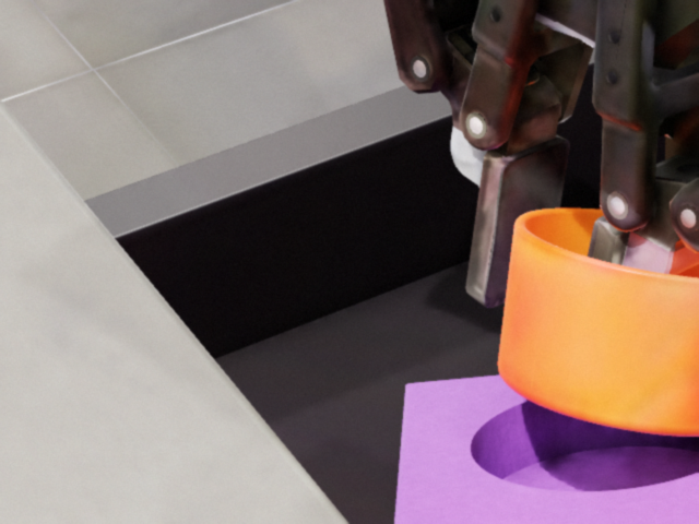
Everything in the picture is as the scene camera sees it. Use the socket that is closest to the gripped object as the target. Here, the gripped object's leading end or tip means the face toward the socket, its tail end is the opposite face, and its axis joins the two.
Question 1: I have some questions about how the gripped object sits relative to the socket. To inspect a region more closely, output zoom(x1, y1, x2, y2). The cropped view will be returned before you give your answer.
zoom(339, 140, 699, 500)
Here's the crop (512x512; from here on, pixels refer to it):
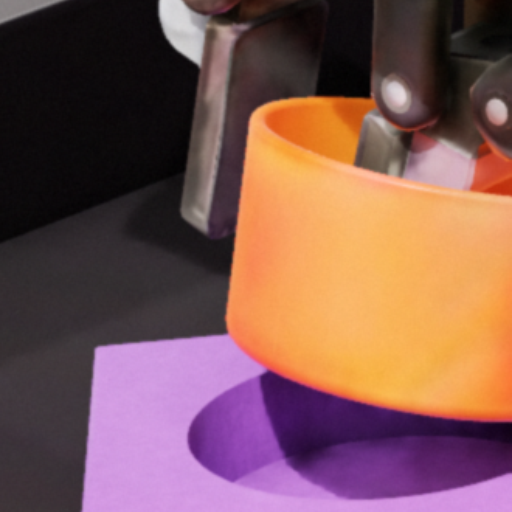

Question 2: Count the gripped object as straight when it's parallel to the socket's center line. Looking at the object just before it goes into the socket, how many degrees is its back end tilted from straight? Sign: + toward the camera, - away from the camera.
-5.9°

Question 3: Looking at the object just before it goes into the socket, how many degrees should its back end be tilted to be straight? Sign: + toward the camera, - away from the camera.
+5.9°

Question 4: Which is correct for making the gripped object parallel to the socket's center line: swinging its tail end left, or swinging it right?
Left

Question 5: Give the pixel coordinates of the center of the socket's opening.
[385, 419]

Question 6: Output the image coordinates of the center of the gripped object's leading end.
[410, 366]

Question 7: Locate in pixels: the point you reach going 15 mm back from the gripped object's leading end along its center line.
[427, 271]

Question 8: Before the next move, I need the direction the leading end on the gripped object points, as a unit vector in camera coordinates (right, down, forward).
[-0.15, 0.96, 0.23]

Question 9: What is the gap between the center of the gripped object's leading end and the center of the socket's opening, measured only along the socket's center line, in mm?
7.6

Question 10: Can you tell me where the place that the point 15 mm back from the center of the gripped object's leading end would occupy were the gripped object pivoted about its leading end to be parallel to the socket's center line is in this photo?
[401, 273]

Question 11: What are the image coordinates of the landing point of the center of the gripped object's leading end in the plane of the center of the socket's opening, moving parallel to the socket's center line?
[414, 413]
